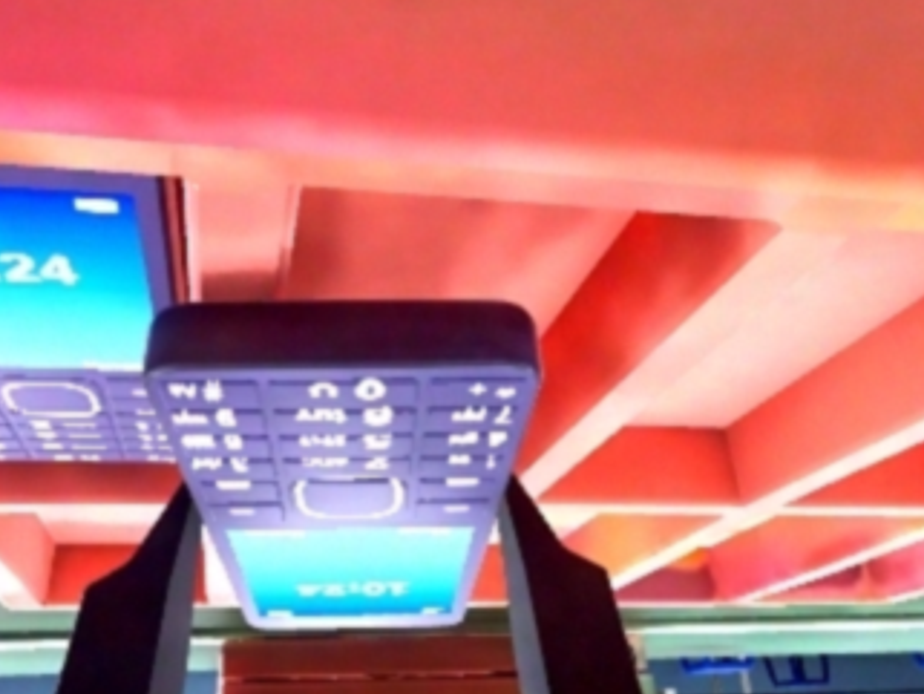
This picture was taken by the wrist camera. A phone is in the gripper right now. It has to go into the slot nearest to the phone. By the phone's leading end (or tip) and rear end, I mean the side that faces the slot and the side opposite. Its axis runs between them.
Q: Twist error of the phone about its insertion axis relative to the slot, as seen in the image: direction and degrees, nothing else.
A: counterclockwise 8.7°
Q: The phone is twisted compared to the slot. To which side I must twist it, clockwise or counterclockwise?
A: Clockwise
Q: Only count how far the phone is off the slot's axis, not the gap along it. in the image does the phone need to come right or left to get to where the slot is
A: right
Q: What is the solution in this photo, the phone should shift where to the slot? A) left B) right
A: B
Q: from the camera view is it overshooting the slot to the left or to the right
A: to the left
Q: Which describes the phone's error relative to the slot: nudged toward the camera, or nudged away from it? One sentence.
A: It's nudged away from the camera.
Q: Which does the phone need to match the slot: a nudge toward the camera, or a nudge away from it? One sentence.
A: It needs a nudge toward the camera.
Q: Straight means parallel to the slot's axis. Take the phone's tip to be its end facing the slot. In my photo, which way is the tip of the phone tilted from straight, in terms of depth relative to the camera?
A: Away from the camera
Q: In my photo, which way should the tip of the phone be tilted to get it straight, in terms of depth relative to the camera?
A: Toward the camera
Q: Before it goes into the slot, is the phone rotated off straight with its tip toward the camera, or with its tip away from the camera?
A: It's rotated with its tip away from the camera.
